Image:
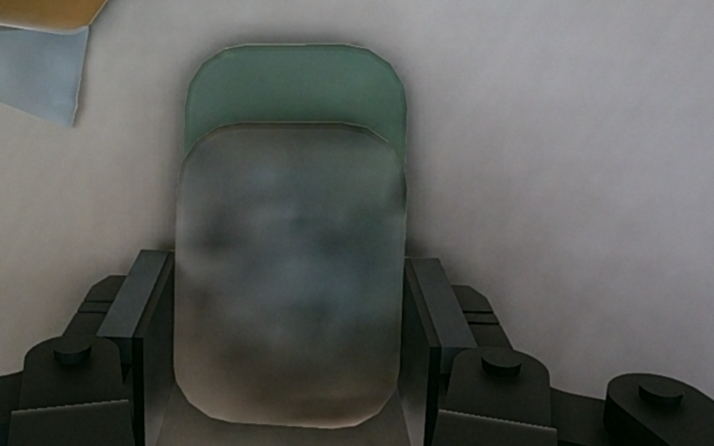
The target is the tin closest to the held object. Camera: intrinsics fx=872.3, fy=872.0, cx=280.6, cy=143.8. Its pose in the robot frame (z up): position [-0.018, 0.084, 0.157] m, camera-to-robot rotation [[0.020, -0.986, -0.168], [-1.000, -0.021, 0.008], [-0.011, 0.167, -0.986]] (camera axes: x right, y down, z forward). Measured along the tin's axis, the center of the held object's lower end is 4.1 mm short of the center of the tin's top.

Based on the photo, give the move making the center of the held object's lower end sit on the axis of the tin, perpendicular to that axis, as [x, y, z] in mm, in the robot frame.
[12.7, -0.5, 0.0]
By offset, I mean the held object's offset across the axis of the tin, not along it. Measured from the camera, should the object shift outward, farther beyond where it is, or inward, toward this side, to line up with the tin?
Inward
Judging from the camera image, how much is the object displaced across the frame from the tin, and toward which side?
0.7 mm toward the left
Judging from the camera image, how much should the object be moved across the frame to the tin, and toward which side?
0.7 mm toward the right
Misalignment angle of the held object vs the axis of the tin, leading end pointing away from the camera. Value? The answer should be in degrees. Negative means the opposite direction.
3.4
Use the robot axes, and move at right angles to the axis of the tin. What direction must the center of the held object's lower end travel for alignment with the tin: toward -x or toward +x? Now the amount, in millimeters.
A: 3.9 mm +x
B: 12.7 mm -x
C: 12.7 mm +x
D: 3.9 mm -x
C
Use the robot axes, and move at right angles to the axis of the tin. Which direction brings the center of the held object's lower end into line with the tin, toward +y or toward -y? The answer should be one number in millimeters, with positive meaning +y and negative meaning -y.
-0.5
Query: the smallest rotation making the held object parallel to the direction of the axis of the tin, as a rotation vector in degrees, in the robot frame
[1, -3, 0]
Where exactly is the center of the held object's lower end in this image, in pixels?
(288, 272)
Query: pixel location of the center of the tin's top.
(292, 195)
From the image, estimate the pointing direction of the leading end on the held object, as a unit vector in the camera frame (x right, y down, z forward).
[0.02, -0.11, 0.99]
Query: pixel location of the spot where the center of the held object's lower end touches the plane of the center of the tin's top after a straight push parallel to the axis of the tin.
(288, 265)
